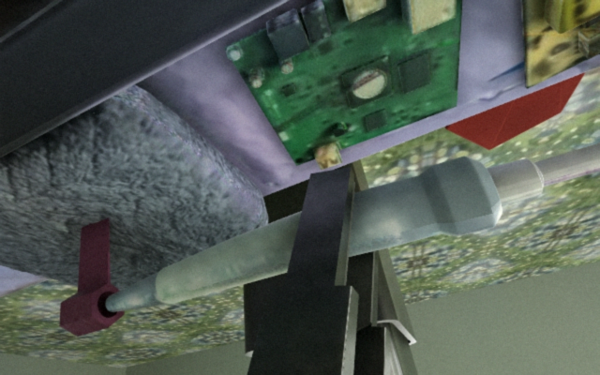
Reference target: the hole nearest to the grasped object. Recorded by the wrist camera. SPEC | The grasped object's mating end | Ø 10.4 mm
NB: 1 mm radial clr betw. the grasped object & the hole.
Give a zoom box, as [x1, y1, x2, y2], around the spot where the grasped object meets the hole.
[60, 245, 190, 375]
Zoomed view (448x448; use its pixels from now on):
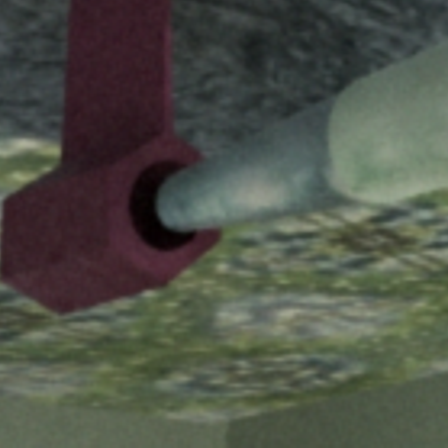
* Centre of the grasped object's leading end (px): x=180, y=202
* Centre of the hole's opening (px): x=168, y=204
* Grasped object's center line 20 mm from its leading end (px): x=289, y=168
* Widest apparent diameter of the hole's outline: 91 px
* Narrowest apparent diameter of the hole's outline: 75 px
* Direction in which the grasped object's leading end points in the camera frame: [-0.90, 0.33, 0.30]
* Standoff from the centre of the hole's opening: 2 mm
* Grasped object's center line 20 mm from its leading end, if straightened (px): x=296, y=166
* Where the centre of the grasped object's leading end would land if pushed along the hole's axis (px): x=169, y=205

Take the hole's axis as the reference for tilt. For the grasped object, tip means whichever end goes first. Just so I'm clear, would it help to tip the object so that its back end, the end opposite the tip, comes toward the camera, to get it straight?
No
